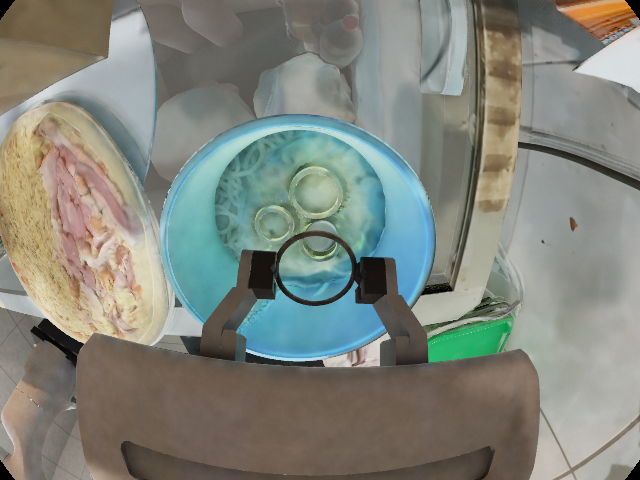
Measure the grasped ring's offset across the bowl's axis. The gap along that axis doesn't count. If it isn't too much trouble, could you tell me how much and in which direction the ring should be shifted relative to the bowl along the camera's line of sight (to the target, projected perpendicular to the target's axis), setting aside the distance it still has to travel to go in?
14.7 mm away from the camera
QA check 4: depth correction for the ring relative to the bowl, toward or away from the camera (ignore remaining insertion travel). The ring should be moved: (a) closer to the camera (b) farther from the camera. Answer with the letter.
b
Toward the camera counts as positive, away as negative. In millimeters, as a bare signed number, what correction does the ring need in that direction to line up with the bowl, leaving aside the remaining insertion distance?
-14.7
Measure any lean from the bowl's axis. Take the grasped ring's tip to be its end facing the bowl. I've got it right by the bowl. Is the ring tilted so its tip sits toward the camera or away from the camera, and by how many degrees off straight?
Tip away from the camera, 6.8°
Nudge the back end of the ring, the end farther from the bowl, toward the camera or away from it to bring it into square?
Away from it
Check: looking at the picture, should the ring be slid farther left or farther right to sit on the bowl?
Farther left
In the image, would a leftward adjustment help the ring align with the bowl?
Yes
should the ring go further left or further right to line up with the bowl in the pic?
further left
